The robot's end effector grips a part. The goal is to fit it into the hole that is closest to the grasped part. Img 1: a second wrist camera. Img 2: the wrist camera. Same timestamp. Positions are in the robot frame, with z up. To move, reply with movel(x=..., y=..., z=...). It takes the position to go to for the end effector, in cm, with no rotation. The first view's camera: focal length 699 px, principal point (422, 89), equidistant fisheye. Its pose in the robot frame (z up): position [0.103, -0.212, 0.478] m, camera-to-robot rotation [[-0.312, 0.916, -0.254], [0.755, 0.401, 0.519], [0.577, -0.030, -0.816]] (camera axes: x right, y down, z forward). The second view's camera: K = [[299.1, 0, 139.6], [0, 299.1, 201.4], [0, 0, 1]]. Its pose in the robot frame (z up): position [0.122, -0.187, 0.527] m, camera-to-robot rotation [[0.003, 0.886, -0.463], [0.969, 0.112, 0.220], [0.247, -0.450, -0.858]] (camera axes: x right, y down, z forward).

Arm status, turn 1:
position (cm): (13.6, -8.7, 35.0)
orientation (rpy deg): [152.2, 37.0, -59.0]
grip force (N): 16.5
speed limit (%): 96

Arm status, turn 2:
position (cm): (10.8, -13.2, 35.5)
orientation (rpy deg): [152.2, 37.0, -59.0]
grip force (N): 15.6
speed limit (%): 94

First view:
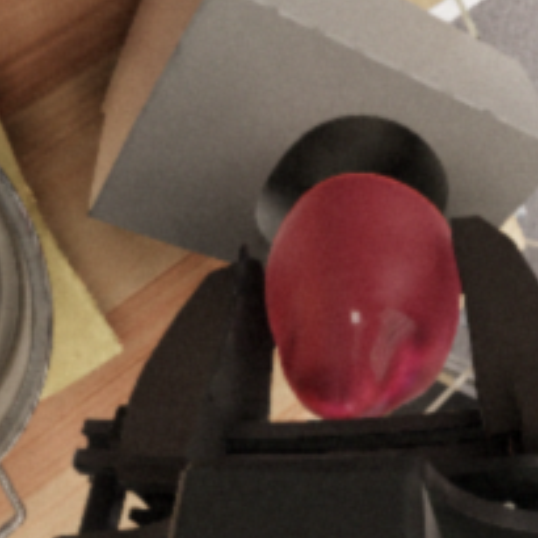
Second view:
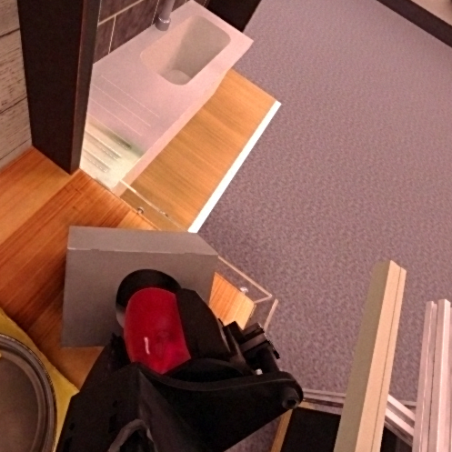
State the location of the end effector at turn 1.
(13.6, -8.7, 35.0)
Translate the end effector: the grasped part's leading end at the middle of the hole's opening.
movel(x=9.7, y=-13.6, z=35.0)
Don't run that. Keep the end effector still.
movel(x=10.8, y=-13.2, z=35.5)
